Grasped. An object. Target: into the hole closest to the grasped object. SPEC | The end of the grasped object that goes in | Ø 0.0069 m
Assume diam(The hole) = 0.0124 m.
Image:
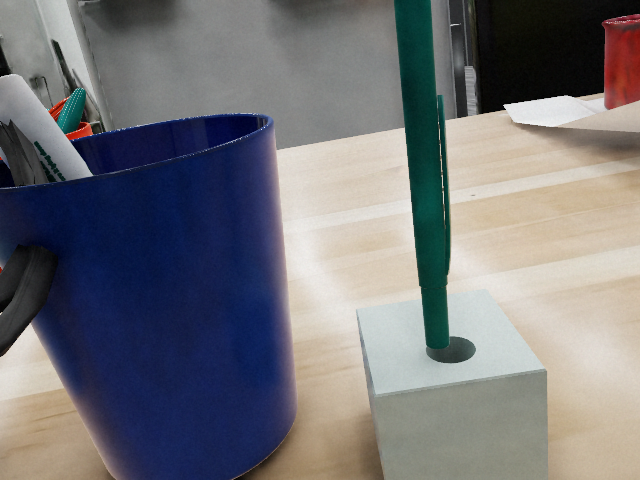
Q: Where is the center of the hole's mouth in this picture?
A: (450, 349)
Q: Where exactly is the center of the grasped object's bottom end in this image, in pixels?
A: (437, 345)
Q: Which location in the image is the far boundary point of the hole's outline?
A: (449, 336)
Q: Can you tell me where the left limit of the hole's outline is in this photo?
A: (425, 350)
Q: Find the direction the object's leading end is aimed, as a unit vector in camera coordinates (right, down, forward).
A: [0.11, 0.97, 0.20]
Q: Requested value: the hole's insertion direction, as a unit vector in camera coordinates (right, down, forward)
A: [0.15, 0.92, 0.35]
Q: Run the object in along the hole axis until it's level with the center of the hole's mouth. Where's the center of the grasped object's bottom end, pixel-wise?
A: (438, 351)
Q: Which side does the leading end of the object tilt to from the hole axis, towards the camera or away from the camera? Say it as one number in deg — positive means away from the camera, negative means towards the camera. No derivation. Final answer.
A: -10
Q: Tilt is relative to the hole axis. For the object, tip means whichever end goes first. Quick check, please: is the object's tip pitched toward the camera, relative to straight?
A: Yes
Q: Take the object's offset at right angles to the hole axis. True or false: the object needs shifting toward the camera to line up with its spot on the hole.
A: False
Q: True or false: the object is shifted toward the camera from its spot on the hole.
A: True
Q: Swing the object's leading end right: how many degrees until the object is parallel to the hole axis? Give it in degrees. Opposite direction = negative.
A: 1
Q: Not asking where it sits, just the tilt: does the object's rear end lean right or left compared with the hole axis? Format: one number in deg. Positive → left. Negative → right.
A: -1
